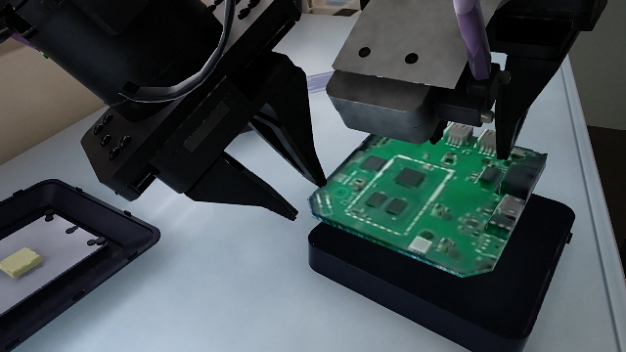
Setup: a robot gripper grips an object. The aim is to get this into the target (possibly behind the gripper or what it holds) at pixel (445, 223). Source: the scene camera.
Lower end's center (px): (425,183)
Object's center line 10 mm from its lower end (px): (425,169)
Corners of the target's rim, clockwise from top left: (303,240), (399,152), (576,208), (522,345)
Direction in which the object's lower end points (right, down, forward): [0.14, 0.77, 0.62]
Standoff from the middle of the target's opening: 11.1 mm
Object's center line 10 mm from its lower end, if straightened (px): (427,168)
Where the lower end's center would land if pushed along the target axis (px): (422,199)

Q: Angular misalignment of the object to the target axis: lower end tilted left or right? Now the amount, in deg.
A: Right, 6 degrees

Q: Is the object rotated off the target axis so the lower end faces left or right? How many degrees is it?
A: Right, 6 degrees

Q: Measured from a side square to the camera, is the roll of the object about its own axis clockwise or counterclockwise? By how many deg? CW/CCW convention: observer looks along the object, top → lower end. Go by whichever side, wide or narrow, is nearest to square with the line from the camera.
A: Clockwise, 25 degrees

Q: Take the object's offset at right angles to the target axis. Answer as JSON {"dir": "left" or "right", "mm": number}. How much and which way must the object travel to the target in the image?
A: {"dir": "right", "mm": 13.9}

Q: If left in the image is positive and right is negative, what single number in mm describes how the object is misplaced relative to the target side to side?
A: +13.9 mm

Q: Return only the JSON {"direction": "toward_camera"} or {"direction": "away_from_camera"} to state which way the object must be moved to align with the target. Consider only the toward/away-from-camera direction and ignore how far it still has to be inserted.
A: {"direction": "toward_camera"}

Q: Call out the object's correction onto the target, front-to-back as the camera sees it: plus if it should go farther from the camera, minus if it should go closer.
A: -18.5 mm

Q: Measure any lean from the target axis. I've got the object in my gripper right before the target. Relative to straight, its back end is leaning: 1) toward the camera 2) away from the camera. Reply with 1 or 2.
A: 1

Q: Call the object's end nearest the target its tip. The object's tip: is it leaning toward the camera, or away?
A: away
